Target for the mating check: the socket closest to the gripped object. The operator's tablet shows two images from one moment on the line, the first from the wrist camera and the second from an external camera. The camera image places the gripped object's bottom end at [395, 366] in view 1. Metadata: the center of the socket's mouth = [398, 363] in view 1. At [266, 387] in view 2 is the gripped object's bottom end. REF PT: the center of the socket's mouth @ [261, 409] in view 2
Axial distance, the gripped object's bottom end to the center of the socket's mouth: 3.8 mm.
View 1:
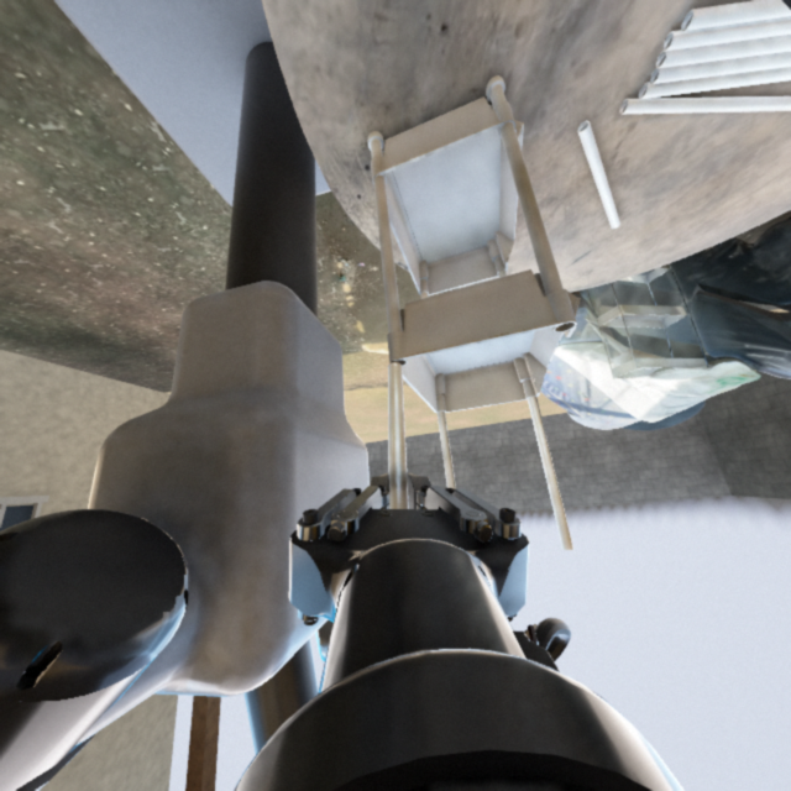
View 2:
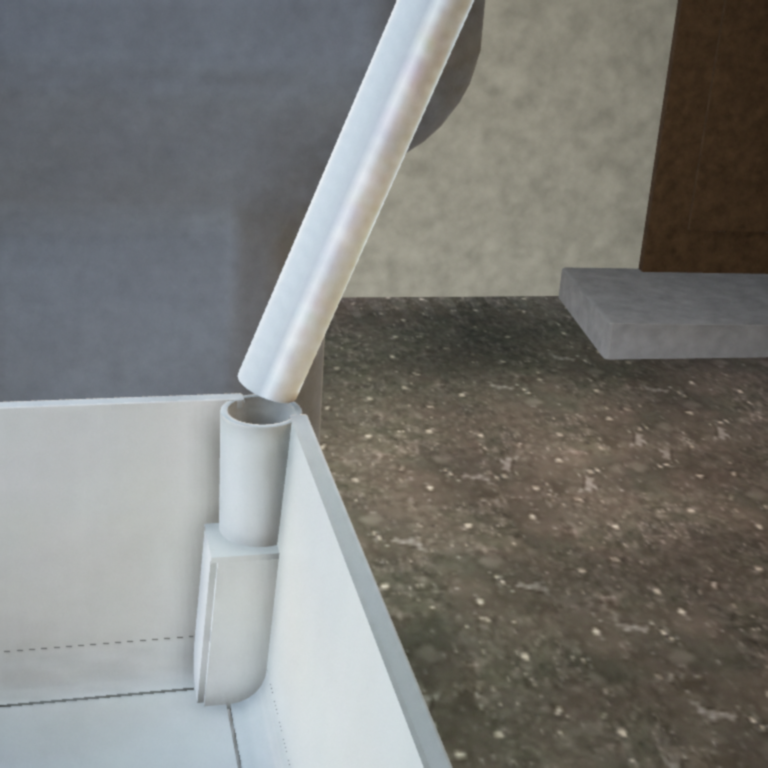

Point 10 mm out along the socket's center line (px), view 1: [399, 372]
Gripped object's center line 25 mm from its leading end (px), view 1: [395, 386]
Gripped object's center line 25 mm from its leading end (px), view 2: [309, 290]
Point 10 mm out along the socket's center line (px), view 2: [262, 368]
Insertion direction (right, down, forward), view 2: [-0.06, 0.92, 0.39]
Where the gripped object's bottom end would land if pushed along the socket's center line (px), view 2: [266, 402]
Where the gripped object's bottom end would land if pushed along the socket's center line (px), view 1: [394, 363]
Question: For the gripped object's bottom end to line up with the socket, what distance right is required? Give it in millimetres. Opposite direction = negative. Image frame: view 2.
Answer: -1.1
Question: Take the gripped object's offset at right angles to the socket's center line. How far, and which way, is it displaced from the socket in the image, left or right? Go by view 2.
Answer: 1.1 mm right
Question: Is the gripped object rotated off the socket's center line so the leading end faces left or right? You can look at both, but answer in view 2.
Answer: Left
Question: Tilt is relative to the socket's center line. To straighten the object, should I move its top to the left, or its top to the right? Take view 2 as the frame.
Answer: Top to the left
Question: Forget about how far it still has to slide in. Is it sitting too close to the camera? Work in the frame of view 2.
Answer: No
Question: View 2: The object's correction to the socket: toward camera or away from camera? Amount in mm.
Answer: Toward camera, 4.0 mm.
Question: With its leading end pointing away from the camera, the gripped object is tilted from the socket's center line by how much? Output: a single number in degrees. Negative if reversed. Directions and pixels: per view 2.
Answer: 0
